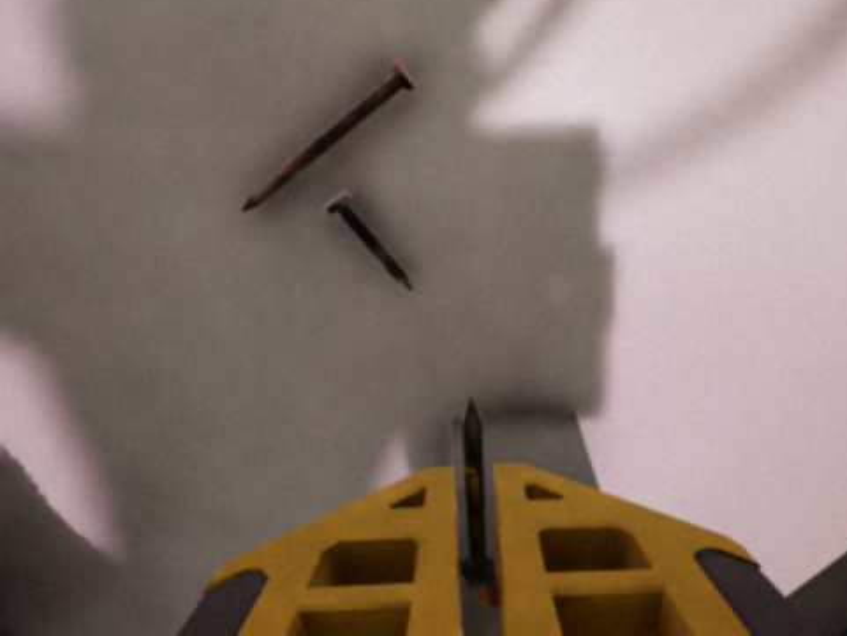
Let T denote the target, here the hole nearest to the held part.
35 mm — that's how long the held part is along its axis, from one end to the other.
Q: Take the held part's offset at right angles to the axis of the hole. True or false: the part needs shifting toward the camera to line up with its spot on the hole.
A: False
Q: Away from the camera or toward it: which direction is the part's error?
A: Toward the camera.
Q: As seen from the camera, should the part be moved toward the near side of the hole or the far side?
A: far
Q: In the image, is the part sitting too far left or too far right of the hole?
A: Left
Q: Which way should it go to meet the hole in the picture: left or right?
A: Right
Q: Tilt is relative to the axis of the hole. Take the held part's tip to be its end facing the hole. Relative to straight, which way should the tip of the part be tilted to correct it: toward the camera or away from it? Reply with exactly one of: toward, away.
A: toward
